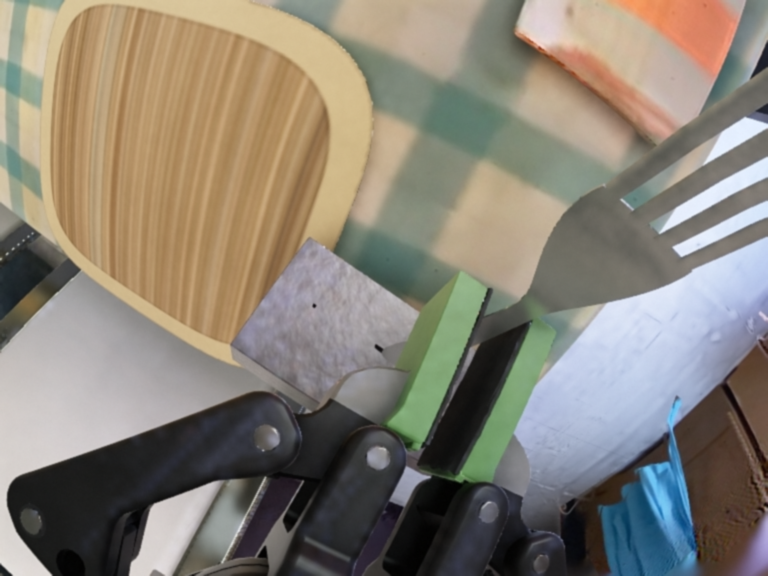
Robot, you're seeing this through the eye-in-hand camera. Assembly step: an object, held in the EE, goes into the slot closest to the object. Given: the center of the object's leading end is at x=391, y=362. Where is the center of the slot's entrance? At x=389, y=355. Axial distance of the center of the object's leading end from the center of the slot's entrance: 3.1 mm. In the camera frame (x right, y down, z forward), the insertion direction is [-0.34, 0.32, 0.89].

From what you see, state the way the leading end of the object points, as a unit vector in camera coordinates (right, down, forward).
[-0.26, 0.30, 0.92]

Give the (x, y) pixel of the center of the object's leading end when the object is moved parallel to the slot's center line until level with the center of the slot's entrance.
x=388, y=363

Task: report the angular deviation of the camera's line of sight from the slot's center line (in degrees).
22.8°

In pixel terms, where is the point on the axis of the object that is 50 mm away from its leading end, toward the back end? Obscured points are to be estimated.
x=432, y=343

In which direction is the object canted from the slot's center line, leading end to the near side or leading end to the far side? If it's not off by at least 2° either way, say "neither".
far side

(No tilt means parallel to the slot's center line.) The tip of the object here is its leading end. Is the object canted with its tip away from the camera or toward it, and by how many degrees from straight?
Tip away from the camera, 5.1°

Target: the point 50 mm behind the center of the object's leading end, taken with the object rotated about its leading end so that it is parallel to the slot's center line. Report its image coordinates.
x=444, y=340

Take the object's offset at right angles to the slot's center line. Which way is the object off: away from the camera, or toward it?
toward

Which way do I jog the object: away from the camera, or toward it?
away
